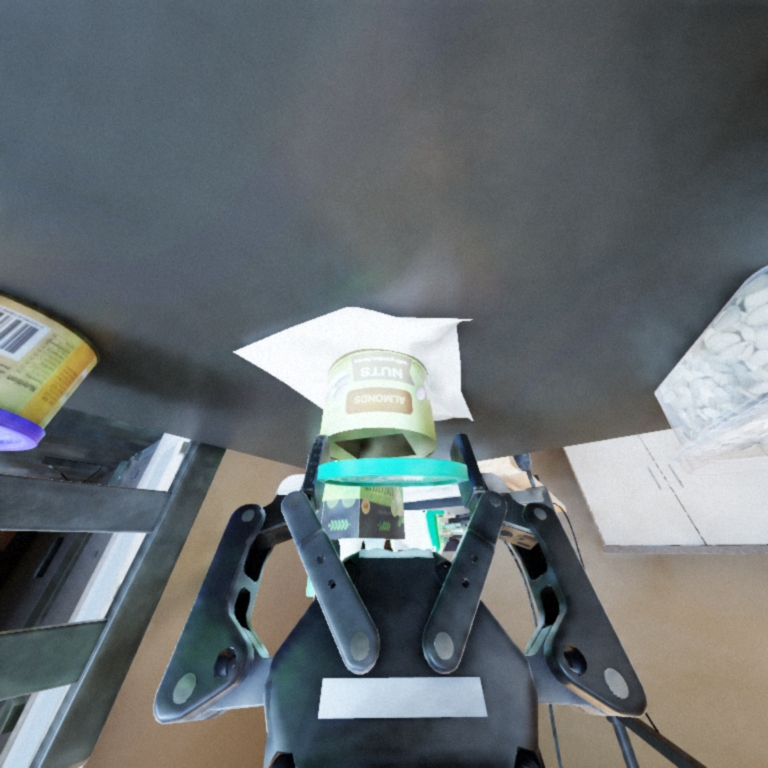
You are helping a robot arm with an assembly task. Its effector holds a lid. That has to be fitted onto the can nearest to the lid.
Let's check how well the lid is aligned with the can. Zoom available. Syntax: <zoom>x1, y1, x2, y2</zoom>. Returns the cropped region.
<zoom>270, 280, 540, 550</zoom>
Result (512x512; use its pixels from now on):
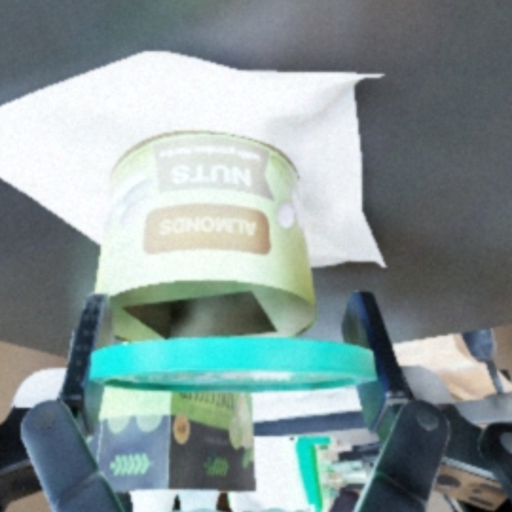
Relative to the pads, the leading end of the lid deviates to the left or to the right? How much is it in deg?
0°
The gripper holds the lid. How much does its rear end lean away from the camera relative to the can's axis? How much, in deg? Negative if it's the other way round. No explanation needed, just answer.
+7
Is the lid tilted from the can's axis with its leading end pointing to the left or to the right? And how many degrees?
1° right
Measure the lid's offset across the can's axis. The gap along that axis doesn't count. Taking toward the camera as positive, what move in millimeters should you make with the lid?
-19.8 mm
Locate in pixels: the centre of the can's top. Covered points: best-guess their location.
(205, 320)
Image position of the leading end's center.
(230, 359)
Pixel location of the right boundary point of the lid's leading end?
(367, 359)
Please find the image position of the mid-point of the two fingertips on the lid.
(228, 285)
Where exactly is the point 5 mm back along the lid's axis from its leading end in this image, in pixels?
(230, 376)
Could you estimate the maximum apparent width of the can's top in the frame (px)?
223
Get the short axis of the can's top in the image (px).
73
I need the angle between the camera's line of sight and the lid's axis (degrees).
83
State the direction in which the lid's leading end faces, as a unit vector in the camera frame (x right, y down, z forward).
[0.00, -0.90, 0.44]
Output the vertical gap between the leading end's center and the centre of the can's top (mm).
19.2
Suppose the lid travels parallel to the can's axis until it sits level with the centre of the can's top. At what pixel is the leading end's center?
(228, 301)
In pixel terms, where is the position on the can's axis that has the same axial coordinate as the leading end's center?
(205, 374)
